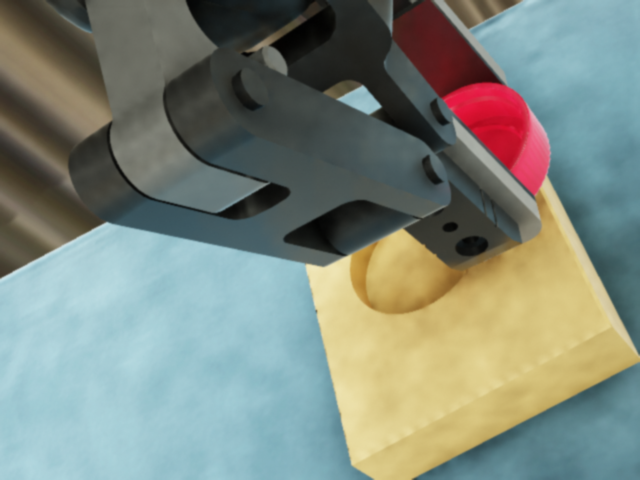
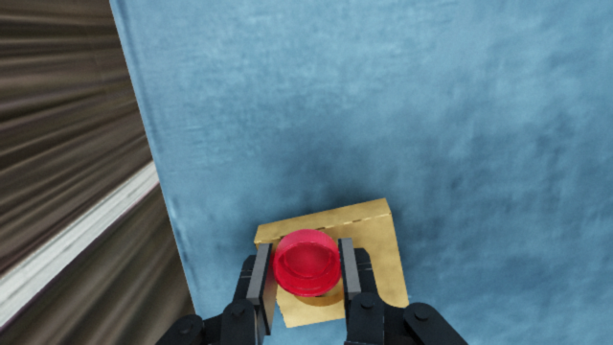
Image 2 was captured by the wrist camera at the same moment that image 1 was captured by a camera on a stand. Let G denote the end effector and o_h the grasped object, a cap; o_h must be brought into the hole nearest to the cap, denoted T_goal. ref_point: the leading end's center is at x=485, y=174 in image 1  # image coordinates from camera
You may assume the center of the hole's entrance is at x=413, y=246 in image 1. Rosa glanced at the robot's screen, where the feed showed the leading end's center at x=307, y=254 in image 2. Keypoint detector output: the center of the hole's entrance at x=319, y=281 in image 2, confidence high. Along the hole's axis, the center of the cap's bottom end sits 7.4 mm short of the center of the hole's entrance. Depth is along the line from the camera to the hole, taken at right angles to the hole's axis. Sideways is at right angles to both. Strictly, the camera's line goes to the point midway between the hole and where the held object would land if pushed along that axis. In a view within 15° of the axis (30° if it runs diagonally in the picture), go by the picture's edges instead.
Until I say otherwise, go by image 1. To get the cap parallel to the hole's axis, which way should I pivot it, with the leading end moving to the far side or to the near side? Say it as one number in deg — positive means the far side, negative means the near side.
-0.5

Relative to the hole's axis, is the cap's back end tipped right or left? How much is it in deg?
1.2° left

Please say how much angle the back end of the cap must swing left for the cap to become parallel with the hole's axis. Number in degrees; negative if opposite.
-1.2
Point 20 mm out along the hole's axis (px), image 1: x=367, y=202
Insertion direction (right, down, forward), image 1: [0.57, 0.49, 0.66]
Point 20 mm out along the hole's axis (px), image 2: x=320, y=309
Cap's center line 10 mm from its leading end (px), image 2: x=307, y=267
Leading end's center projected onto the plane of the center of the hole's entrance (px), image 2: x=307, y=245
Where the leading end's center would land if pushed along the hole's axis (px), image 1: x=500, y=191
